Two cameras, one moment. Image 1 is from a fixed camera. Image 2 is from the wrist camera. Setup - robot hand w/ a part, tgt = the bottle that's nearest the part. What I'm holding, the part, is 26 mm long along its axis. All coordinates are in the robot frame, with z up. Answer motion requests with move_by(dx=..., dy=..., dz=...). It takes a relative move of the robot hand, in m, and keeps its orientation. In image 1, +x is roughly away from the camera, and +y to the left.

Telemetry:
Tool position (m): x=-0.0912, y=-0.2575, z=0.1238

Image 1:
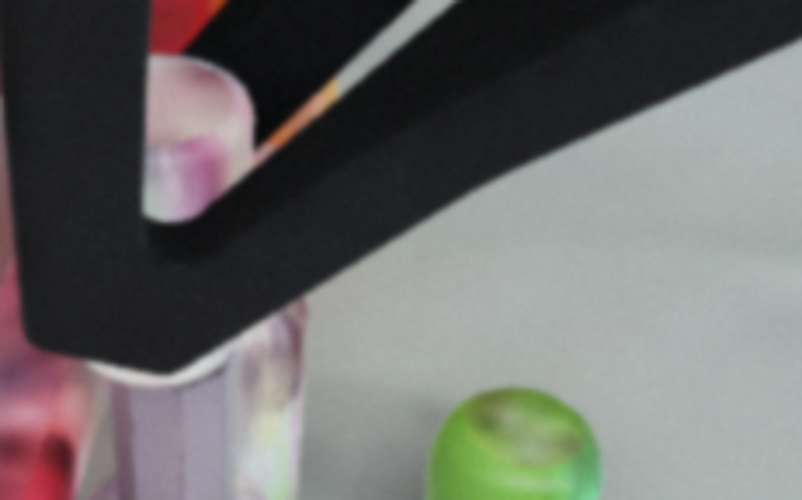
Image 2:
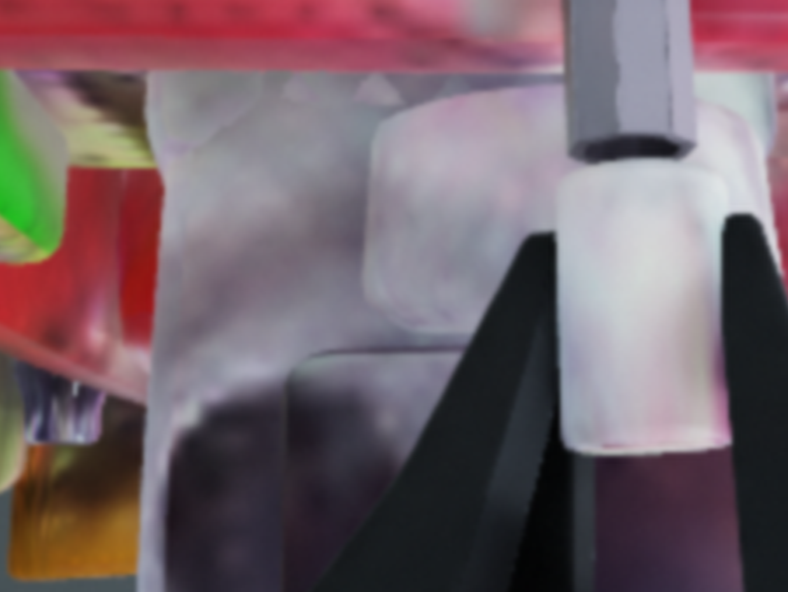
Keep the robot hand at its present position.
move_by(dx=0.0000, dy=0.0000, dz=0.0000)
